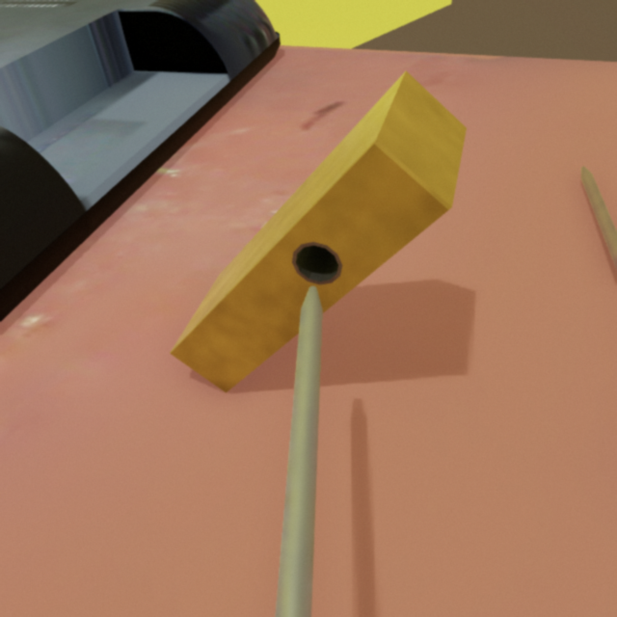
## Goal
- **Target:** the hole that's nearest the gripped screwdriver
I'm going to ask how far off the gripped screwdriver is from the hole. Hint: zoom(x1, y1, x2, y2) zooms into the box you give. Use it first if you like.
zoom(210, 190, 400, 380)
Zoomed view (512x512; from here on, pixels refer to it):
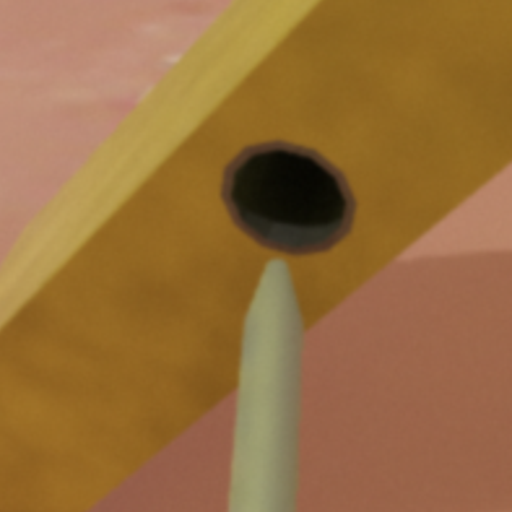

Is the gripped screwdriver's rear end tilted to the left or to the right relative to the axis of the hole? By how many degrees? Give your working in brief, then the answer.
Leading end at [277, 267]
10 mm back along its center line: [271, 353]
If it were straight, that would be at [239, 356]
The difference has a component of 28.9 px to the right
At about 14.67 px/mm, that's 28.9 / 14.67 = 2.0 mm
Its rear end leans asin(2.0 / 10) = 12° that way, so its leading end points to the left
Final answer: Right, 12°

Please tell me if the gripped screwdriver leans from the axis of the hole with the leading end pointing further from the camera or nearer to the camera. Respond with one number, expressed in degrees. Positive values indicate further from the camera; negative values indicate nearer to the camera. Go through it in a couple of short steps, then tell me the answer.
Leading end at [277, 267]
10 mm back along its center line: [271, 353]
If it were straight, that would be at [239, 356]
The difference has a component of 12.7 px nearer to the camera
At about 10.46 px/mm, that's 12.7 / 10.46 = 1.2 mm
Its rear end leans asin(1.2 / 10) = 7° that way, so its leading end points further from the camera
Final answer: 7

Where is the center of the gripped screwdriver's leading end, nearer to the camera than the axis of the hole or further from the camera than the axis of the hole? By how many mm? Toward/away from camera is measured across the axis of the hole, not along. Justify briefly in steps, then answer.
Leading end at [277, 267], hole at [287, 199]
Gap along the axis ≈ 9.1 mm
Pushed straight in, it lands at [308, 195]
Its miss has a component of 11.7 px nearer to the camera
Scale that way ≈ 10.12 px/mm
Offset = 11.7 / 10.12 = 1.2 mm
Final answer: Nearer, 1.2 mm
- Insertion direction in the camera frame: [0.27, -0.63, 0.73]
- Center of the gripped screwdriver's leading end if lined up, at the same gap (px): [256, 271]
